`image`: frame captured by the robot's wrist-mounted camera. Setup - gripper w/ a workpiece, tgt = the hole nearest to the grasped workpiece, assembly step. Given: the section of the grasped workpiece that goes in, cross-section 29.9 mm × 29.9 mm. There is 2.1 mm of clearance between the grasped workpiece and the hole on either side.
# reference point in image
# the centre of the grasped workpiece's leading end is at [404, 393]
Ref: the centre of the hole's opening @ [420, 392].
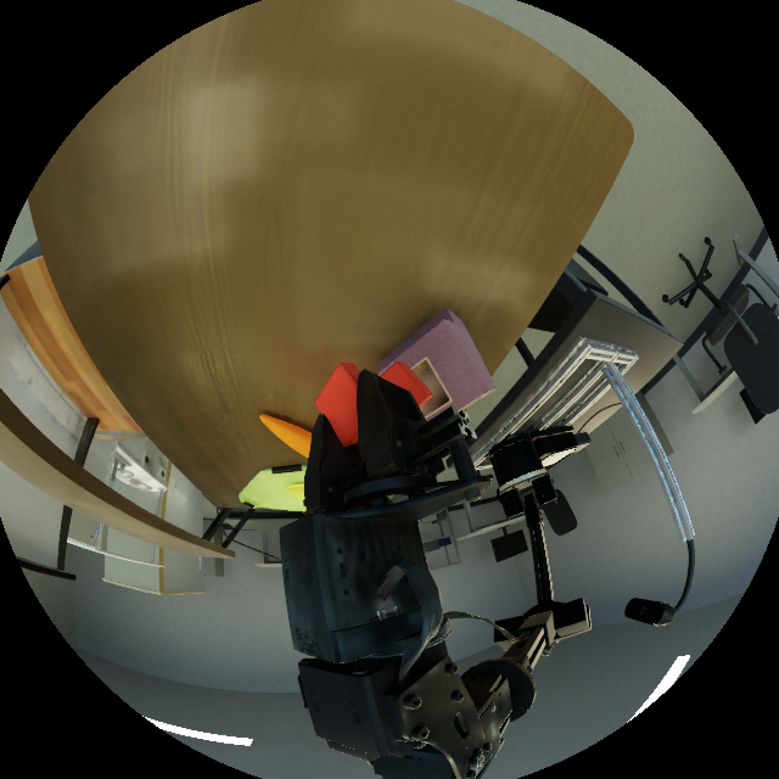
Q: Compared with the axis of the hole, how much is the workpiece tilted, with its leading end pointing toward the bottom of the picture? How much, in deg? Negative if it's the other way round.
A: -3
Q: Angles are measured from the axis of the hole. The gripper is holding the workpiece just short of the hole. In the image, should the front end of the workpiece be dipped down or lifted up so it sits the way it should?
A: down
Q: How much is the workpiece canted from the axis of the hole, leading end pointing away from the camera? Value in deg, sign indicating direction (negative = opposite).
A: 0
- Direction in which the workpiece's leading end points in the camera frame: [0.57, -0.10, 0.81]
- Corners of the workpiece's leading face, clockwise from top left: [403, 360], [434, 394], [405, 425], [378, 392]
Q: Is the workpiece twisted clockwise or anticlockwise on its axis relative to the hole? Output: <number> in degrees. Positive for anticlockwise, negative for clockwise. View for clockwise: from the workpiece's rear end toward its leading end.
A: 12
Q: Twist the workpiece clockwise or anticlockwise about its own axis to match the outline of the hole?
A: Clockwise
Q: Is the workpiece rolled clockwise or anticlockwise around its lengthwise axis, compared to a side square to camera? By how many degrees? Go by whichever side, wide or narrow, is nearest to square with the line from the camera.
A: Anticlockwise, 33°
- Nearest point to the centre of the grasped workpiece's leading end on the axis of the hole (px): [400, 394]
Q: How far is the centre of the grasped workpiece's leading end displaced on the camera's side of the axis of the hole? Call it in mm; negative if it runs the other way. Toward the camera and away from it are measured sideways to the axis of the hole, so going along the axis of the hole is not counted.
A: 3.7
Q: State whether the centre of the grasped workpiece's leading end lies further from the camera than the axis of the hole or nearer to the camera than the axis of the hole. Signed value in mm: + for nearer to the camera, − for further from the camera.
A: 3.7
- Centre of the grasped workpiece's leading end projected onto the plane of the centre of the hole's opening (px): [424, 391]
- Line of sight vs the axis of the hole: 29°
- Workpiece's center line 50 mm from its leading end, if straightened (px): [351, 398]
